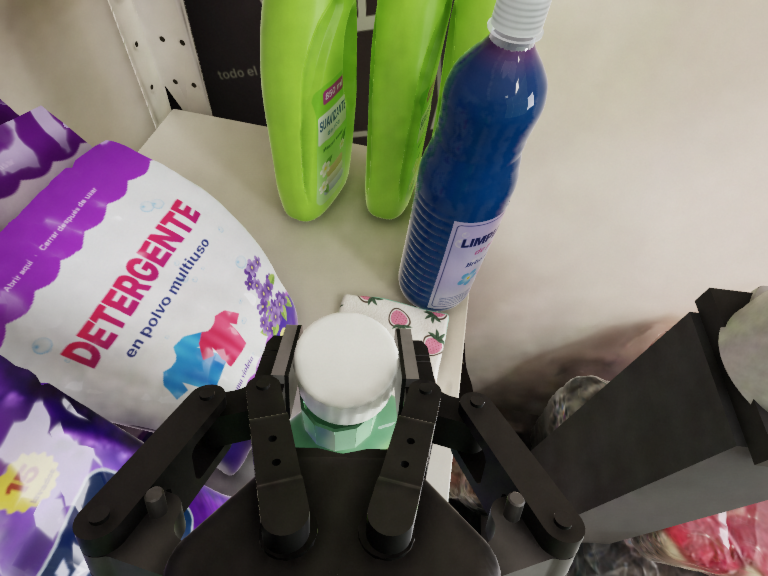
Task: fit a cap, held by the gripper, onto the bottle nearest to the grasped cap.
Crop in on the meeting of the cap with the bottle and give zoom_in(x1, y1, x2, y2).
zoom_in(250, 320, 410, 480)
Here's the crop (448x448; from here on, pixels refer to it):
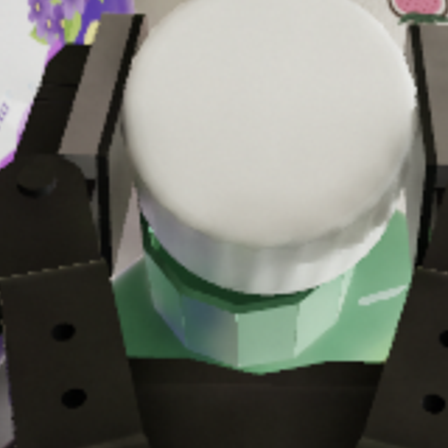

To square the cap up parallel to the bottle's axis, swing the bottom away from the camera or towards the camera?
Towards

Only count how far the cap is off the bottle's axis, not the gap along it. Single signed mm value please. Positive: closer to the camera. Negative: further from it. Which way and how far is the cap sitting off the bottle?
-3.7

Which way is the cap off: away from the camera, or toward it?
away
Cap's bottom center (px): (269, 167)
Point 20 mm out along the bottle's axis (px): (250, 149)
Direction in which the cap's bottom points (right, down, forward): [-0.08, 0.44, 0.89]
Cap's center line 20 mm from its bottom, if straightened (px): (271, 112)
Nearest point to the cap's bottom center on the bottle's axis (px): (250, 188)
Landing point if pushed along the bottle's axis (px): (269, 180)
